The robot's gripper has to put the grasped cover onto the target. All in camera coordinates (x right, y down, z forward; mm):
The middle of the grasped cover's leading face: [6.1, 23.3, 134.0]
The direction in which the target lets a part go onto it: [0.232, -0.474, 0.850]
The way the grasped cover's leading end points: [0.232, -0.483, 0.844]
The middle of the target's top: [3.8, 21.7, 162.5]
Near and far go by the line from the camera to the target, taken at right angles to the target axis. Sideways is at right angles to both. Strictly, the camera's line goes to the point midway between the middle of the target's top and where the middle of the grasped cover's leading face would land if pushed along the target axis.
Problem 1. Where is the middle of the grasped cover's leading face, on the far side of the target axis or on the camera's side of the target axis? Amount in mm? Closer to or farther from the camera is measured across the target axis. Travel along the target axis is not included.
Camera's side, 14 mm

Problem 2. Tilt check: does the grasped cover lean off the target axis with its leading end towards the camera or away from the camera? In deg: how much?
Towards, 1 degree

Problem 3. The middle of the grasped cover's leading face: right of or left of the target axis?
Right
